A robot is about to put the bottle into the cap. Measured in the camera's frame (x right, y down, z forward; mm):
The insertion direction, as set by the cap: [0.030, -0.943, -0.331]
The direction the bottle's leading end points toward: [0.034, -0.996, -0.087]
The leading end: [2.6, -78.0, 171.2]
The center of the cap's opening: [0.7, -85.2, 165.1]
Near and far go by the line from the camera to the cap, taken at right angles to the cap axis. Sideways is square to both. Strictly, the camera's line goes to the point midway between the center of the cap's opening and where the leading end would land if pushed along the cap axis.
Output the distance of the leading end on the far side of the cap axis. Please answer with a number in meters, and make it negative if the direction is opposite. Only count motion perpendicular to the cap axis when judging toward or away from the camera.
0.003
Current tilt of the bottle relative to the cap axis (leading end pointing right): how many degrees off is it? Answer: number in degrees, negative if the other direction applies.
0
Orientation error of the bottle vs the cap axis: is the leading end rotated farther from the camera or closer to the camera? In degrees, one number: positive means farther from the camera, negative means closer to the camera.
14
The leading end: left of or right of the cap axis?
Right
